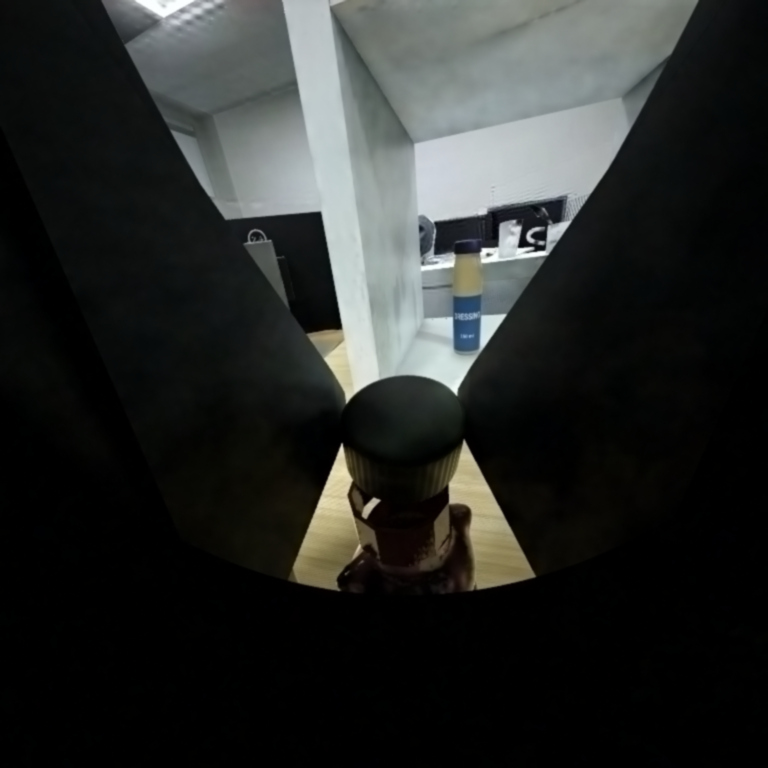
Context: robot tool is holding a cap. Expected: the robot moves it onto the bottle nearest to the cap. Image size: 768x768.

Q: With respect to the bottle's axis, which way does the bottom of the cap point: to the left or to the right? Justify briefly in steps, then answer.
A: Bottom at (401, 449)
20 mm back along its center line: (401, 410)
If it were straight, that would be at (396, 399)
The difference has a component of 3.3 px to the right
At about 3.29 px/mm, that's 3.3 / 3.29 = 1.0 mm
Its top leans asin(1.0 / 20) = 3° that way, so its bottom points to the left
Final answer: left
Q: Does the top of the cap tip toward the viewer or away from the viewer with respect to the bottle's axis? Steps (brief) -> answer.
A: Bottom at (401, 449)
20 mm back along its center line: (401, 410)
If it were straight, that would be at (396, 399)
The difference has a component of 9.2 px toward the viewer
At about 1.68 px/mm, that's 9.2 / 1.68 = 5.5 mm
Its top leans asin(5.5 / 20) = 16° that way, so its bottom points away from the viewer
Final answer: toward
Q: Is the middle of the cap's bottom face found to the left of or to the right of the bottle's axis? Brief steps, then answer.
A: Bottom at (401, 449), bottle at (397, 487)
Gap along the axis ≈ 9.3 mm
Pushed straight on, it lands at (404, 470)
Its miss has a component of 8.4 px to the right
Scale that way ≈ 2.9 px/mm
Offset = 8.4 / 2.9 = 2.9 mm
Final answer: right
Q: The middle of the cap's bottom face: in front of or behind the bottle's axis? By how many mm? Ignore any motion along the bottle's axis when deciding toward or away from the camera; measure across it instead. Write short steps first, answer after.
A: Bottom at (401, 449), bottle at (397, 487)
Gap along the axis ≈ 9.3 mm
Pushed straight on, it lands at (404, 470)
Its miss has a component of 16.1 px away from the viewer
Scale that way ≈ 2.15 px/mm
Offset = 16.1 / 2.15 = 7.5 mm
Final answer: behind, 7.5 mm
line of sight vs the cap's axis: 35 degrees
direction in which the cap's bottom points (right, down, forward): [0.05, 0.74, 0.67]
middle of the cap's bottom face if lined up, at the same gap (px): (395, 466)
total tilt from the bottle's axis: 16 degrees
